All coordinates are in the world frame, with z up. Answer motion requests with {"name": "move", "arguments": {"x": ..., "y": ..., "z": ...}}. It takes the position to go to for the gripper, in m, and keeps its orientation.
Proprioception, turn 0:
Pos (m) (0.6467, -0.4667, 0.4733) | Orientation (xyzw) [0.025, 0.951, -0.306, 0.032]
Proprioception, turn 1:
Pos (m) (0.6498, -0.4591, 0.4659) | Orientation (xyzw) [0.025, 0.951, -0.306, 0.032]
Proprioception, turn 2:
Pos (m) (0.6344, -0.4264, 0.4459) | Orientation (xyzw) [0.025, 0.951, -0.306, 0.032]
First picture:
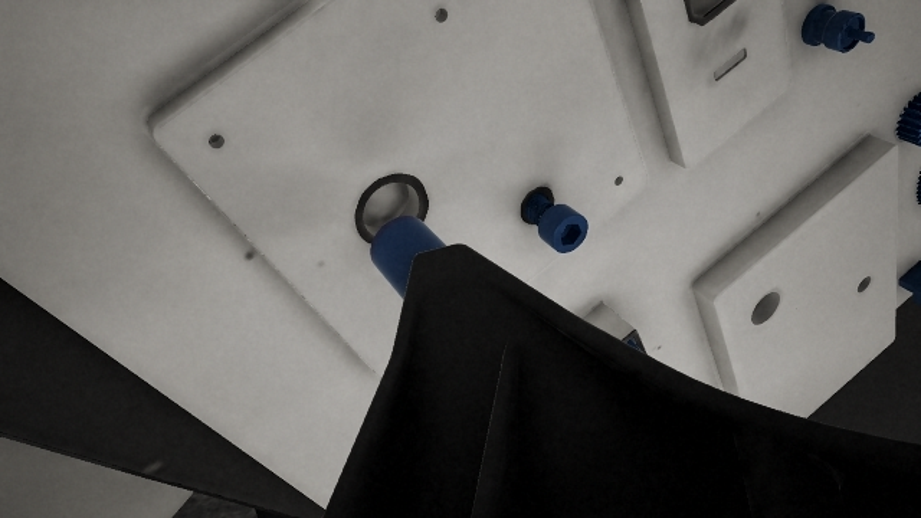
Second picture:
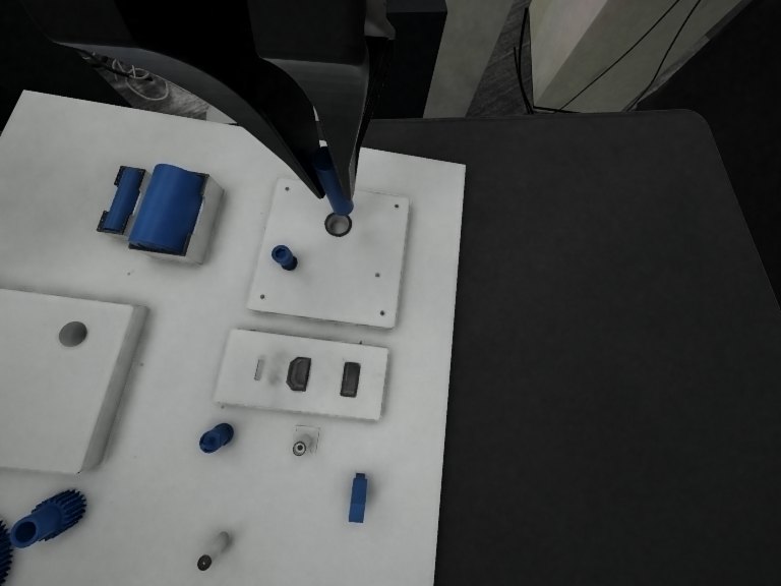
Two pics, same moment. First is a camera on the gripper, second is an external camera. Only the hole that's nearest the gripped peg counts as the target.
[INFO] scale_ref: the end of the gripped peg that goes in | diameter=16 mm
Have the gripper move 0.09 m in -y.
{"name": "move", "arguments": {"x": 0.6344, "y": -0.5164, "z": 0.4459}}
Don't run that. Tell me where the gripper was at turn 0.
(0.6467, -0.4667, 0.4733)
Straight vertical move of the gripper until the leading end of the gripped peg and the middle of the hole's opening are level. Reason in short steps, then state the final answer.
Now at (0.6344, -0.4264, 0.4459)
Move by (0.0000, 0.0000, -0.0199)
x: 0.6344 + 0.0000 = 0.6344
y: -0.4264 + 0.0000 = -0.4264
z: 0.4459 - 0.0199 = 0.4260
So: {"name": "move", "arguments": {"x": 0.6344, "y": -0.4264, "z": 0.4260}}
